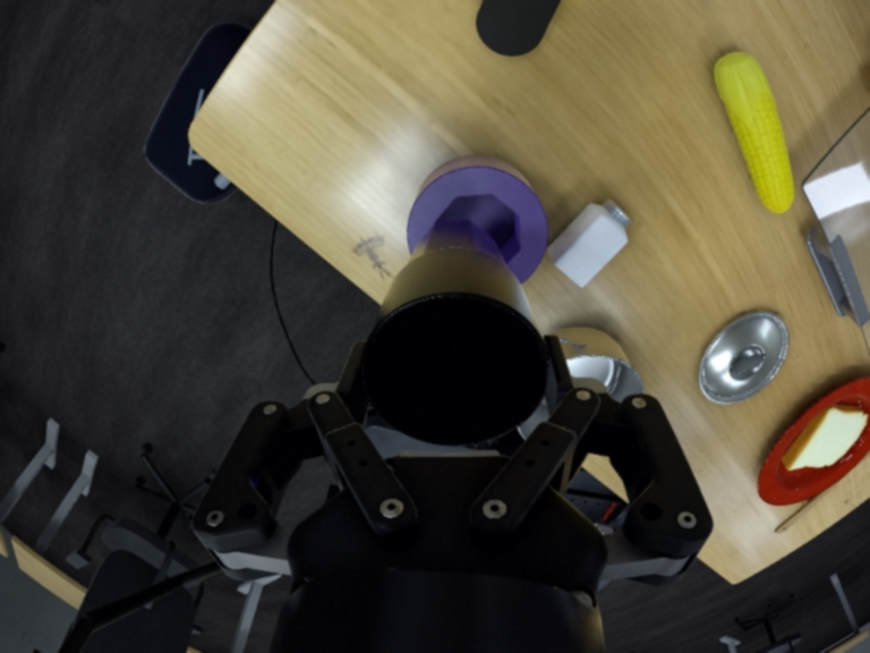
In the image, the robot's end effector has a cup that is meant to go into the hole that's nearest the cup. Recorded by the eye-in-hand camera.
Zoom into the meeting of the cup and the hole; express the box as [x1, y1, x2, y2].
[330, 160, 620, 450]
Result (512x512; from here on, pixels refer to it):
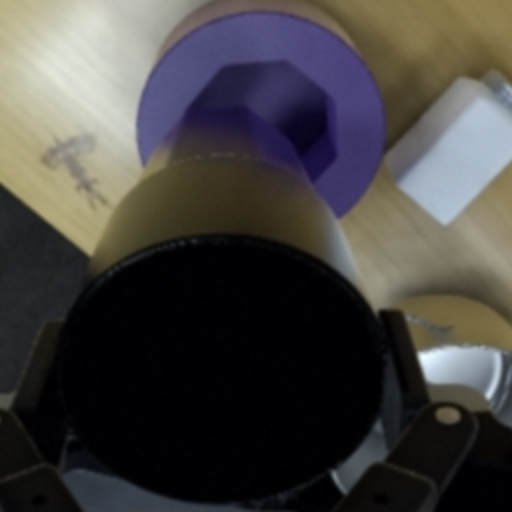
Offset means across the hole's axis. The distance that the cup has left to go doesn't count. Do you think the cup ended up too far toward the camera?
No
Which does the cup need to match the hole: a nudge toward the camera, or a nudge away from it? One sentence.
It needs a nudge toward the camera.
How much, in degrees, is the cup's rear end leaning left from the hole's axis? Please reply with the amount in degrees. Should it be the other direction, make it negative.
-1
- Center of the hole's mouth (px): [261, 134]
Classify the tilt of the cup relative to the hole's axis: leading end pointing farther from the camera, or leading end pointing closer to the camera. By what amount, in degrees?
Farther, 1°
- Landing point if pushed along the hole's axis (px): [224, 142]
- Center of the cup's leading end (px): [223, 172]
